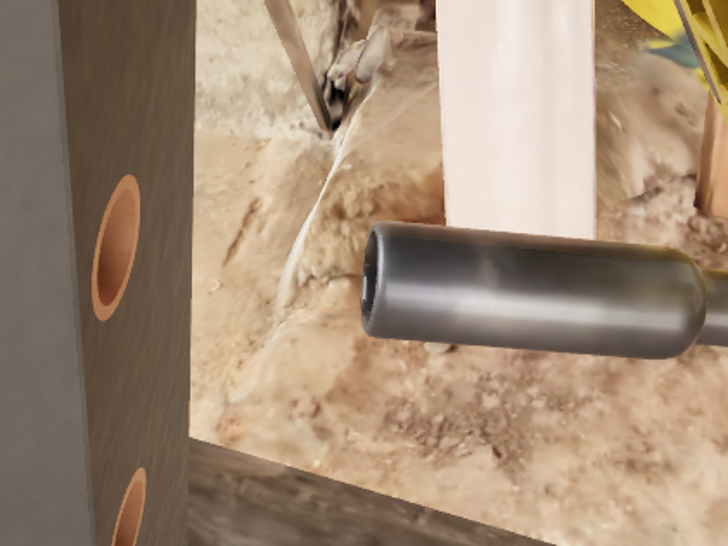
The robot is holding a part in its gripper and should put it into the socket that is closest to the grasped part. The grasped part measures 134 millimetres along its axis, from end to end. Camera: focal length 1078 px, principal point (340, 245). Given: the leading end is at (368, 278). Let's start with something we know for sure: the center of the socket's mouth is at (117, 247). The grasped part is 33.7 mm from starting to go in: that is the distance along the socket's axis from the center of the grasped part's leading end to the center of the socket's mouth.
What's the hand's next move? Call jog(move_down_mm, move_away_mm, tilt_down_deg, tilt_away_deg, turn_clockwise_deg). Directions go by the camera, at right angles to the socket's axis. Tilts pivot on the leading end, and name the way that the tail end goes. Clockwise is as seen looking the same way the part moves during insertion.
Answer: jog(1.8, 13.5, 6, -11, 0)
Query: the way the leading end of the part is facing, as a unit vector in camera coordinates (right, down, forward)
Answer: [-0.99, -0.08, -0.13]
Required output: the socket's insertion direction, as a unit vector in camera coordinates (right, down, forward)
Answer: [-0.98, -0.17, 0.06]
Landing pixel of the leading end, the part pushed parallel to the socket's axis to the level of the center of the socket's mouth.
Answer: (90, 228)
